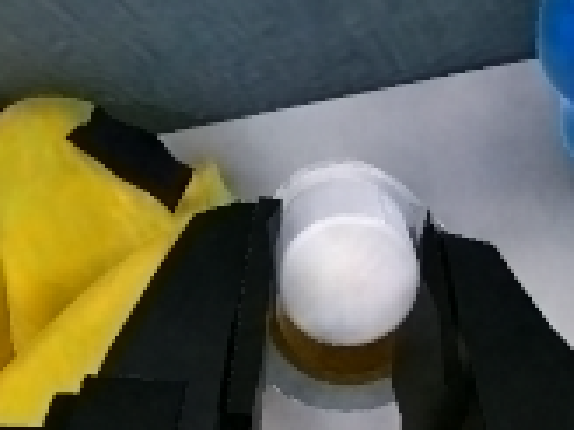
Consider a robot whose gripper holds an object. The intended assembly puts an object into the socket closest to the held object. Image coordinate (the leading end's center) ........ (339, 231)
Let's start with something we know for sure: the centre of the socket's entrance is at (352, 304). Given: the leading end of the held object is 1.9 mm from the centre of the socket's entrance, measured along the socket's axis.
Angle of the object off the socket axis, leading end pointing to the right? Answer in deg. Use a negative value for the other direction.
0
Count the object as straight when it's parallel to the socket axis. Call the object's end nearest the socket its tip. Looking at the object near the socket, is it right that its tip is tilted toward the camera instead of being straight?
Yes
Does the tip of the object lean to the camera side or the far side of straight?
It leans to the camera side, by 6°.
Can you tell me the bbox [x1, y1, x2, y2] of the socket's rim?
[276, 231, 426, 373]
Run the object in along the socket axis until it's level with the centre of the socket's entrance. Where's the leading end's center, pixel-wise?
(339, 229)
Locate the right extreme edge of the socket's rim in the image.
(426, 292)
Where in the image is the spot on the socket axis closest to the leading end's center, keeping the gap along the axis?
(352, 308)
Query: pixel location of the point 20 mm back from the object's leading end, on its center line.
(348, 275)
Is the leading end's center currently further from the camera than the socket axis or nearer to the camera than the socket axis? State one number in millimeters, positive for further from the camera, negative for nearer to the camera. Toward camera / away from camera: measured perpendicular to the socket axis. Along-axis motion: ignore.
-14.3
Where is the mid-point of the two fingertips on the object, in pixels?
(340, 249)
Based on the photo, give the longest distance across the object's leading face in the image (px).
148 px
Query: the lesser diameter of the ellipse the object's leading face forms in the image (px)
140 px
